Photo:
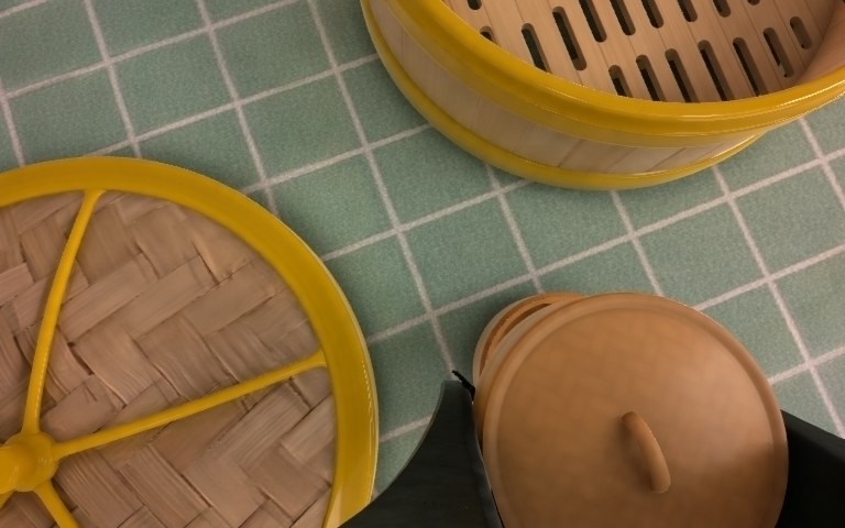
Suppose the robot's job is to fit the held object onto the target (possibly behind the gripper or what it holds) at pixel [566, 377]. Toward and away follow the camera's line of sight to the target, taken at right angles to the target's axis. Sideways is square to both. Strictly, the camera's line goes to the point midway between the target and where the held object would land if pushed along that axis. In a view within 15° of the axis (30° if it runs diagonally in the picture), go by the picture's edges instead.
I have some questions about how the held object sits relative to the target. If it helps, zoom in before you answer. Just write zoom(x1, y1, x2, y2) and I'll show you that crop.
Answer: zoom(290, 58, 760, 528)
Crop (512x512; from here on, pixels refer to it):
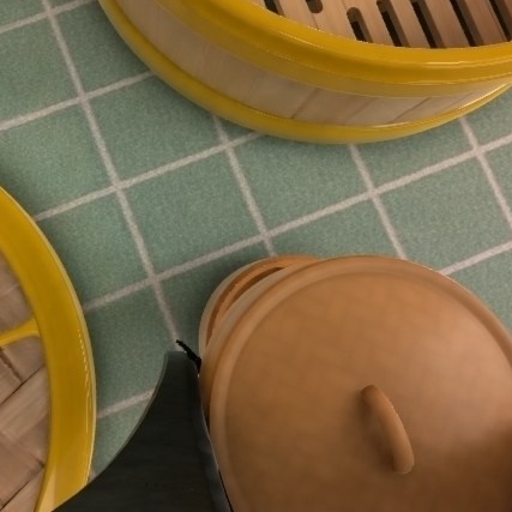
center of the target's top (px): (300, 347)
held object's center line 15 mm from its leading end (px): (369, 419)
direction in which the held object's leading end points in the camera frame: [0.00, 0.12, 0.99]
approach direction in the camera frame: [-0.02, 0.13, 0.99]
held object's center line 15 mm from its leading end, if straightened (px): (370, 419)
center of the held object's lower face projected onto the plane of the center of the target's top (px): (269, 363)

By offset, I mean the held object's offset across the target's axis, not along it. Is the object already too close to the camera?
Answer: Yes

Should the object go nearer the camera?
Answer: No

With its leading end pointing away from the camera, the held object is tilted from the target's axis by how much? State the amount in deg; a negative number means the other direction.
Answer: 1

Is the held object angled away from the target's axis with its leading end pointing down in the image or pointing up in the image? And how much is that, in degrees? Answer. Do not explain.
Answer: 1° up

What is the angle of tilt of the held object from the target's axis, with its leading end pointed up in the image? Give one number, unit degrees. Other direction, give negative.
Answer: 1

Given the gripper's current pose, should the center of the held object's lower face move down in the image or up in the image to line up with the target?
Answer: up
